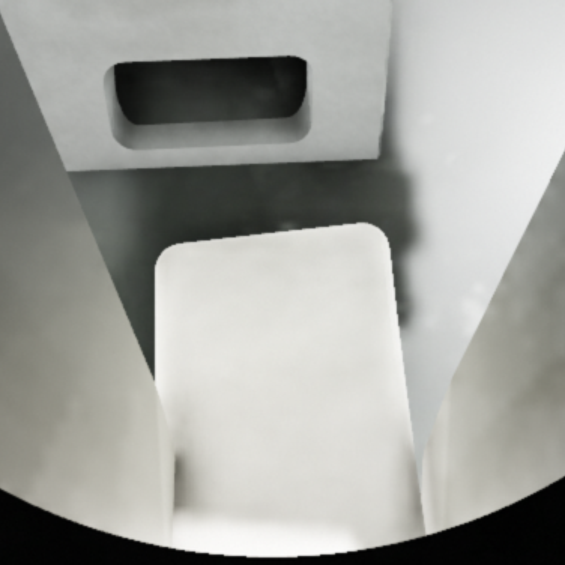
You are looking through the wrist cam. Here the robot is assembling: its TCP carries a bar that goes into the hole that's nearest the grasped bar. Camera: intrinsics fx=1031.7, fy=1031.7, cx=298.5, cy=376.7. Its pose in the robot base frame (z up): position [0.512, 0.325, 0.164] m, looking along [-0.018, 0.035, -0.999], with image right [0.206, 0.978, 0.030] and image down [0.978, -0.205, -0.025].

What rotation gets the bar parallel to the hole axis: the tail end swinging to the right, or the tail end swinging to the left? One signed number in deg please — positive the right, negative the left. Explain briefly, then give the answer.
Leading end at (273, 256)
30 mm back along its center line: (291, 506)
If it were straight, that would be at (287, 489)
The difference has a component of 5.4 px to the right
At about 10.2 px/mm, that's 5.4 / 10.2 = 0.5 mm
Its tail end leans asin(0.5 / 30) = 1° that way, so its leading end points to the left
Answer: -1
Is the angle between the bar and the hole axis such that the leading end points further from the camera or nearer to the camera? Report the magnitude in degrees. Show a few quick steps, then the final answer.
Leading end at (273, 256)
30 mm back along its center line: (291, 506)
If it were straight, that would be at (287, 489)
The difference has a component of 20.2 px further from the camera
At about 4.91 px/mm, that's 20.2 / 4.91 = 4.1 mm
Its tail end leans asin(4.1 / 30) = 8° that way, so its leading end points nearer to the camera
Answer: nearer, 8 deg
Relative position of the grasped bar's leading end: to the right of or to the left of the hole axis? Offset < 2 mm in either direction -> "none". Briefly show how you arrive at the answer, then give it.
Leading end at (273, 256), hole at (210, 104)
Gap along the axis ≈ 28.1 mm
Pushed straight in, it lands at (264, 92)
Its miss has a component of 55.1 px to the right
Scale that way ≈ 7.75 px/mm
Offset = 55.1 / 7.75 = 7.1 mm
Answer: right
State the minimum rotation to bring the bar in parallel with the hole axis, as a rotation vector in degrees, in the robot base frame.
[-1, -8, -1]
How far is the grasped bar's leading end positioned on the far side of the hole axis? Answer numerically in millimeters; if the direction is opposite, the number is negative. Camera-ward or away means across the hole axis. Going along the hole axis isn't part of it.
-1.8
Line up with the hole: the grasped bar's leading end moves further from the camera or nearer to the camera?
further
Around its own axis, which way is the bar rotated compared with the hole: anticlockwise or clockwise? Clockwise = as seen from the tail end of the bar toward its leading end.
anticlockwise
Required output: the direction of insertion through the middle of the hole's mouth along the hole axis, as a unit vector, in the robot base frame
[-0.82, 0.13, -0.56]
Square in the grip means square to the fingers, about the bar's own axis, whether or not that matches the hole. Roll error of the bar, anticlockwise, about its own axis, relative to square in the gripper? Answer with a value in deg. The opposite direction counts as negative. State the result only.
7
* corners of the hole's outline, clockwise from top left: (97, 63), (313, 54), (312, 142), (115, 150)
